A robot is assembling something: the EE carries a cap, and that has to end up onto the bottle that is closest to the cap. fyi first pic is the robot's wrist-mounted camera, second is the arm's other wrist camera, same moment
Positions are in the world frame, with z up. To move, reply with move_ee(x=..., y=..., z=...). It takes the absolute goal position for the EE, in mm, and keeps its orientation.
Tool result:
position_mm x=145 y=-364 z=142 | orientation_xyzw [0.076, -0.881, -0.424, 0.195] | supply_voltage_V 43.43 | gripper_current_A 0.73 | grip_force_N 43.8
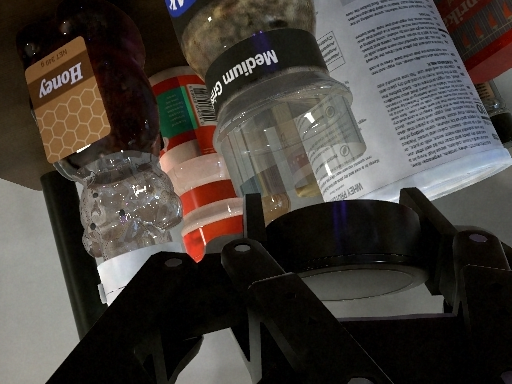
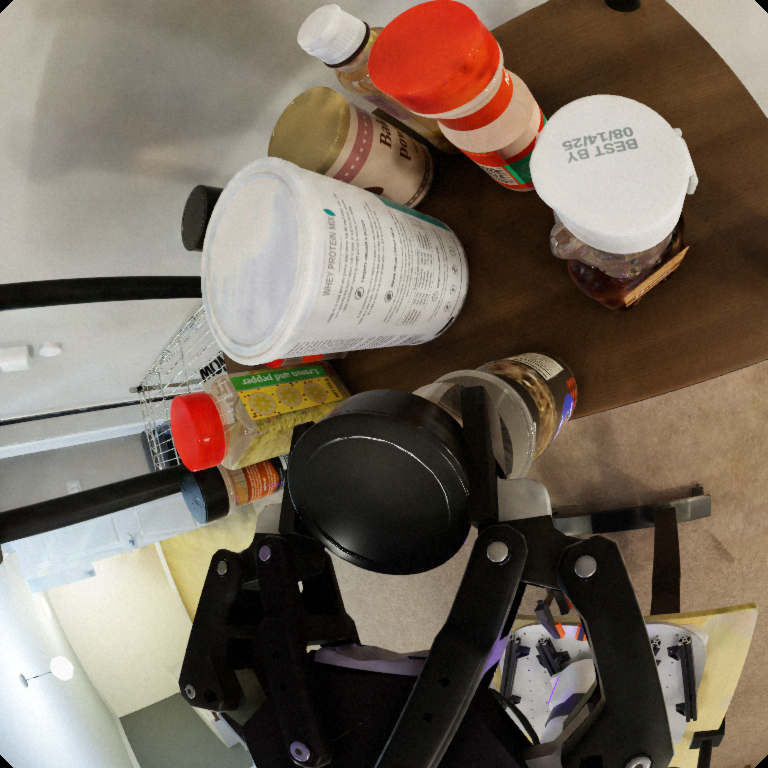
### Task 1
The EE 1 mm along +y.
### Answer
move_ee(x=145, y=-363, z=142)
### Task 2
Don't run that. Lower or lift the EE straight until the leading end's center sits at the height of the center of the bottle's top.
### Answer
move_ee(x=145, y=-364, z=102)
